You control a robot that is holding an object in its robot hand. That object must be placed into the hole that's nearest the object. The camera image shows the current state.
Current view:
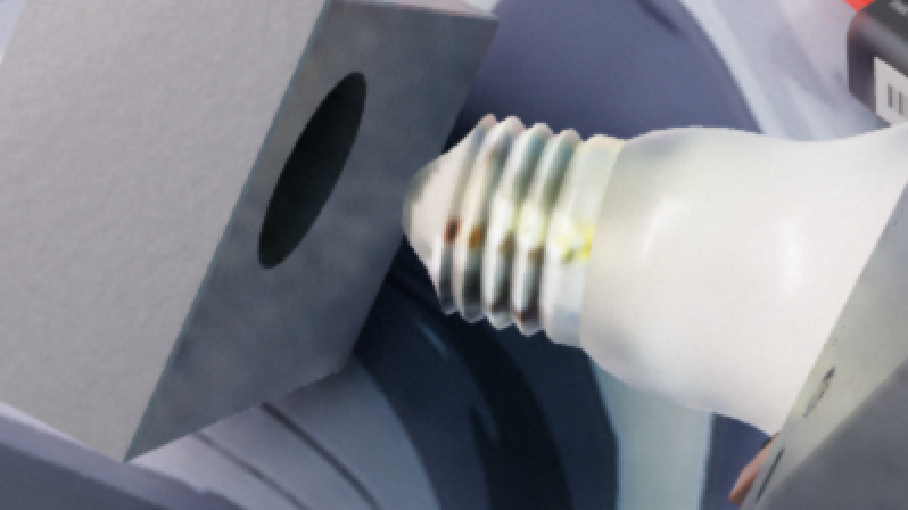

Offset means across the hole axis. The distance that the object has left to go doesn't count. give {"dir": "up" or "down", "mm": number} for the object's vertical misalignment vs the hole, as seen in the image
{"dir": "up", "mm": 1.8}
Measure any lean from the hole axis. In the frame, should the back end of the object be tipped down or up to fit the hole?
down
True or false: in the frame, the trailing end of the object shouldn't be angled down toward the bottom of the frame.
False
